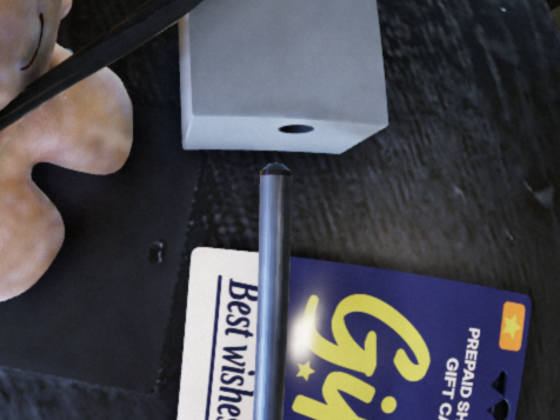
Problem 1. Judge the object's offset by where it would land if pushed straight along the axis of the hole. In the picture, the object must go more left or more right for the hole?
More right
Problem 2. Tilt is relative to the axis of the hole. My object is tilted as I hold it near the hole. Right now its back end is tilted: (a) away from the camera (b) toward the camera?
a
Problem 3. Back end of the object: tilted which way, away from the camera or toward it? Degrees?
Away from the camera, 4°
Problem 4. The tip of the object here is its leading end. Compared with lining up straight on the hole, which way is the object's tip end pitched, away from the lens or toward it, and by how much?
Toward the lens, 4°
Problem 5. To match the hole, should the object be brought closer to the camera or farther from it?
Farther
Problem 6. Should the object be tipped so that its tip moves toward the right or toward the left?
Its tip should move toward the left.
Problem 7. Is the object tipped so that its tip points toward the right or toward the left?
Its tip points toward the right.
